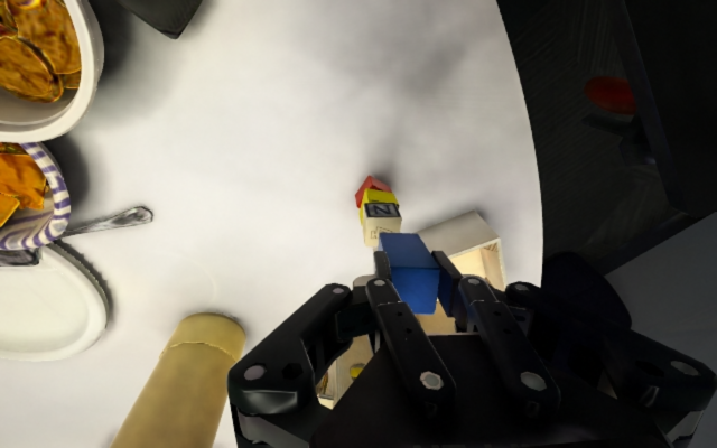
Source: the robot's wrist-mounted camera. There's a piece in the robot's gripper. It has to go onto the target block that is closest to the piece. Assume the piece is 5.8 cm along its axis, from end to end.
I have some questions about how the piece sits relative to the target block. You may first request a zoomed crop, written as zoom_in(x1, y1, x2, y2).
zoom_in(290, 170, 480, 360)
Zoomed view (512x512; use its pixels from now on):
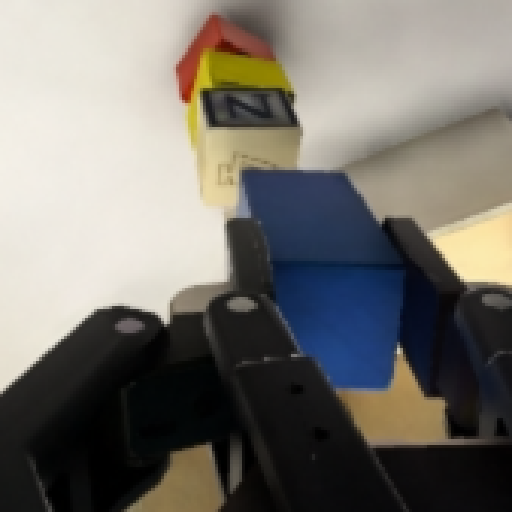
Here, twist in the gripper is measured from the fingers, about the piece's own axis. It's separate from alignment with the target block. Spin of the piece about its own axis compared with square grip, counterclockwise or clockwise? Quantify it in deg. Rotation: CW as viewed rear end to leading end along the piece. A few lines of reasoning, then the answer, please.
Across its leading end, its midline runs from (235, 216) to (341, 220)
Square in the fingers, that would run from (235, 219) to (342, 218)
So it's rolled about 3° clockwise
So: clockwise, 3°
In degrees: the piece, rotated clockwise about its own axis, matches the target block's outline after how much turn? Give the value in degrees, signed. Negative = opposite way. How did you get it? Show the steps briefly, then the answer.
Across its leading end, its midline runs from (235, 216) to (341, 220)
Matched to the target block, that would run from (235, 217) to (342, 219)
So it's rolled about 1° clockwise
So: -1
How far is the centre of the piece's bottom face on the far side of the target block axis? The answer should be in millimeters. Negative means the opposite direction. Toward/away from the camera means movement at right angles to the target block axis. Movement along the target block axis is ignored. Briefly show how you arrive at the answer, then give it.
Leading end at (289, 218), target block at (252, 168)
Gap along the axis ≈ 32.7 mm
Pushed straight on, it lands at (267, 157)
Its miss has a component of 6.1 px toward the camera
Scale that way ≈ 2.66 px/mm
Offset = 6.1 / 2.66 = 2.3 mm
So: -2.3
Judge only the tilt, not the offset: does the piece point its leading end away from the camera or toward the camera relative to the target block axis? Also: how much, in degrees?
away, 14°
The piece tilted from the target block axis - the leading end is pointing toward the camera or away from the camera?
away
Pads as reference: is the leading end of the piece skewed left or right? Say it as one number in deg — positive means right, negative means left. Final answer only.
0
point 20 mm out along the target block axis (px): (263, 205)
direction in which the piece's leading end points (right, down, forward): [-0.01, -0.29, 0.96]
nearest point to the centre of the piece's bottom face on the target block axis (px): (271, 231)
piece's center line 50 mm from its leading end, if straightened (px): (335, 351)
